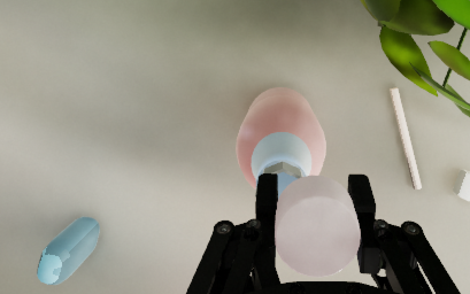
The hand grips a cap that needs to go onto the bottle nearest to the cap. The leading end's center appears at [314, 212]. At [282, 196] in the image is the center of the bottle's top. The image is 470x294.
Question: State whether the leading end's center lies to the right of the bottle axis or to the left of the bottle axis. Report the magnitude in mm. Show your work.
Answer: Leading end at [314, 212], bottle at [282, 196]
Gap along the axis ≈ 32.3 mm
Pushed straight on, it lands at [308, 185]
Its miss has a component of 27.5 px to the right
Scale that way ≈ 2.18 px/mm
Offset = 27.5 / 2.18 = 12.6 mm
Answer: 12.6 mm right
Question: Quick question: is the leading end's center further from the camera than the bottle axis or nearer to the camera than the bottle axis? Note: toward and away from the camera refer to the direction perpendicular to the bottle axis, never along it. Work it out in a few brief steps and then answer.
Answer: Leading end at [314, 212], bottle at [282, 196]
Gap along the axis ≈ 32.3 mm
Pushed straight on, it lands at [308, 185]
Its miss has a component of 7.5 px nearer to the camera
Scale that way ≈ 2.23 px/mm
Offset = 7.5 / 2.23 = 3.4 mm
Answer: nearer
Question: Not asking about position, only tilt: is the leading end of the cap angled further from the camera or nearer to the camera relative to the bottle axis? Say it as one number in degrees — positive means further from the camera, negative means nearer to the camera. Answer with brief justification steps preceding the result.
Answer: Leading end at [314, 212]
10 mm back along its center line: [316, 227]
If it were straight, that would be at [317, 223]
The difference has a component of 4.1 px further from the camera
At about 2.87 px/mm, that's 4.1 / 2.87 = 1.4 mm
Its tail end leans asin(1.4 / 10) = 8° that way, so its leading end points nearer to the camera
Answer: -8
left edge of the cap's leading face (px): [275, 217]
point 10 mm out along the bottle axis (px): [282, 204]
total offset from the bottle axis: 13.1 mm
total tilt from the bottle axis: 9°
